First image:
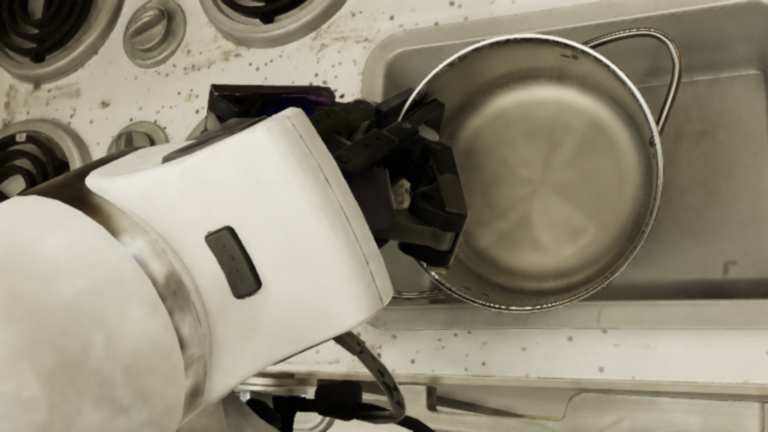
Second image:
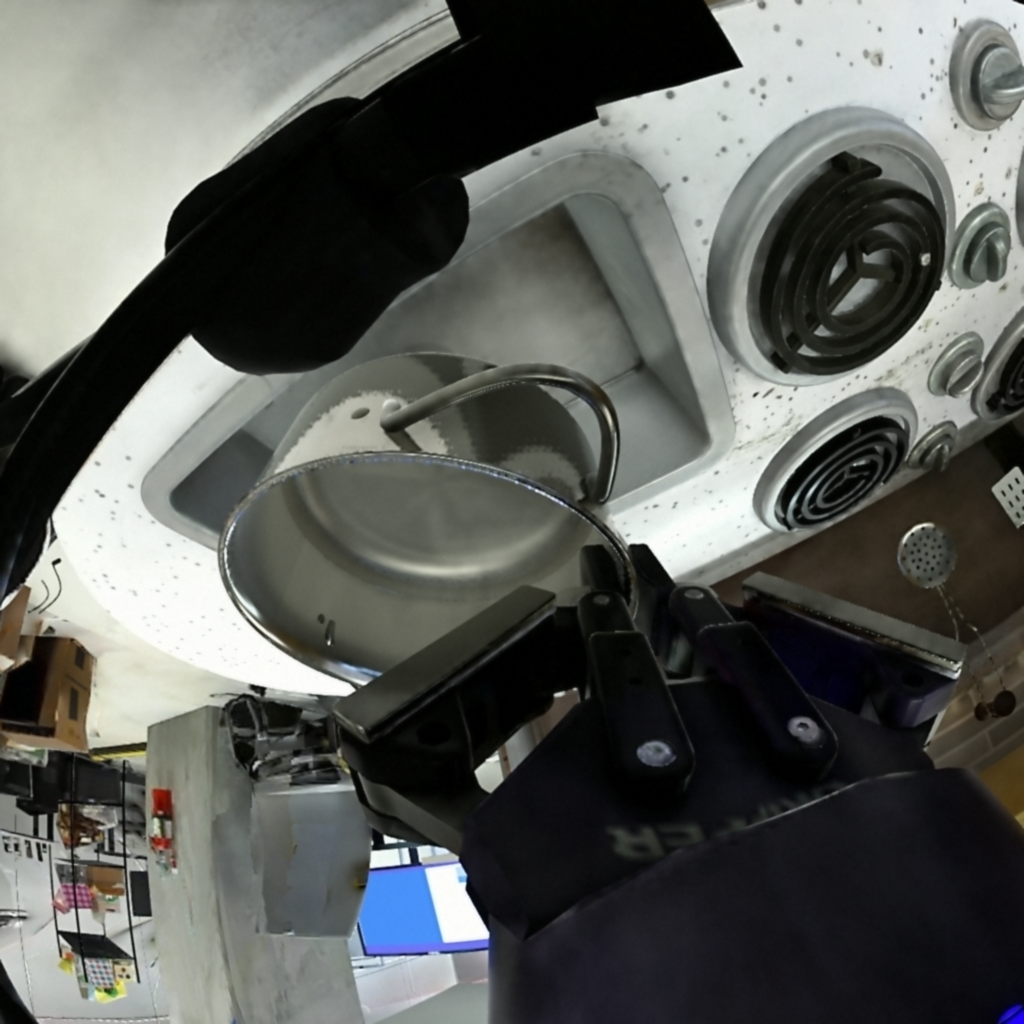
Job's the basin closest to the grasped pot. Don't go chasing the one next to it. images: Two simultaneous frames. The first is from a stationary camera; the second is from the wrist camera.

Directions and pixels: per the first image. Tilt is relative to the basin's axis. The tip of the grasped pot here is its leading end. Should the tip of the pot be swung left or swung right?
It should be swung right.
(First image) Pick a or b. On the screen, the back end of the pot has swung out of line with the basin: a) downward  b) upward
a
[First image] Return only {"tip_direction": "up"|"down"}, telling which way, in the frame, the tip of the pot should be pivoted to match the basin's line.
{"tip_direction": "down"}
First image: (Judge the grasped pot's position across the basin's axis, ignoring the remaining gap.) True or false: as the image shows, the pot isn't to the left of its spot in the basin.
False
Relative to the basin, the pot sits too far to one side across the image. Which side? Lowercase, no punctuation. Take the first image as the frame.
left
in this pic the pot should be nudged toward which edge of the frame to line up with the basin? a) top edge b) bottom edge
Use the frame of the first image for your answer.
a
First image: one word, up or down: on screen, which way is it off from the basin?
down
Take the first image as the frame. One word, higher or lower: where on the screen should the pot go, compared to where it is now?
higher
